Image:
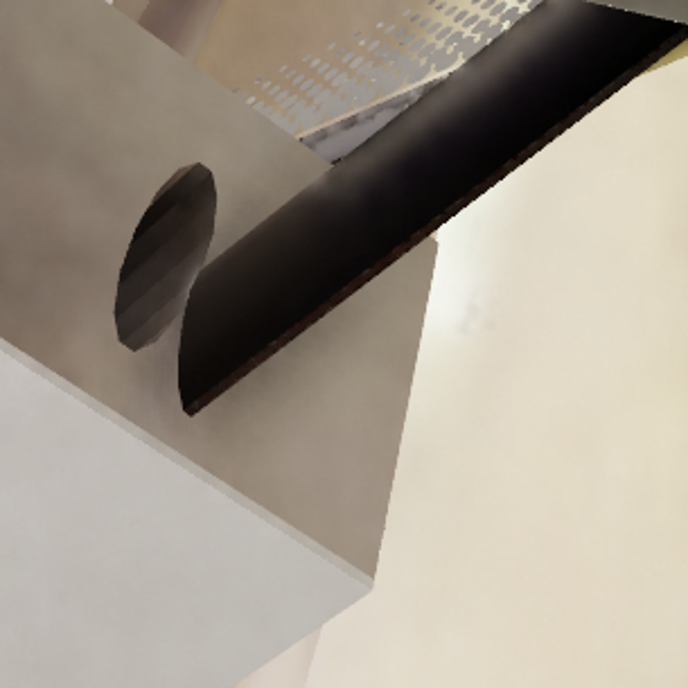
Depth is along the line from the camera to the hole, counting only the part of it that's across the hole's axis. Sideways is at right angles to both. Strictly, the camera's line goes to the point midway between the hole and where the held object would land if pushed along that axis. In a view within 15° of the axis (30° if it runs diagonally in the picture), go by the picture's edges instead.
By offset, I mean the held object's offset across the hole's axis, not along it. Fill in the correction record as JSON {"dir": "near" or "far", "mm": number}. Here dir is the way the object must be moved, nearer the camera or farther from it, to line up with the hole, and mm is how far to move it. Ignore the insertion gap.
{"dir": "far", "mm": 8.3}
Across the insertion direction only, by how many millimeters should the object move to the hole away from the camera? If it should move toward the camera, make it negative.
+8.3 mm
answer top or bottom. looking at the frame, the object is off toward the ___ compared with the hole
bottom
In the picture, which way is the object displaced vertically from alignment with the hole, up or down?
Down
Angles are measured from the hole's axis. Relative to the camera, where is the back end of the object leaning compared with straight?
Away from the camera
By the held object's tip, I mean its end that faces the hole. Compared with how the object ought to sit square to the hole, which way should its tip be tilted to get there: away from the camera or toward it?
Away from the camera
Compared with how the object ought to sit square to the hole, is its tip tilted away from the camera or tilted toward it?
Toward it
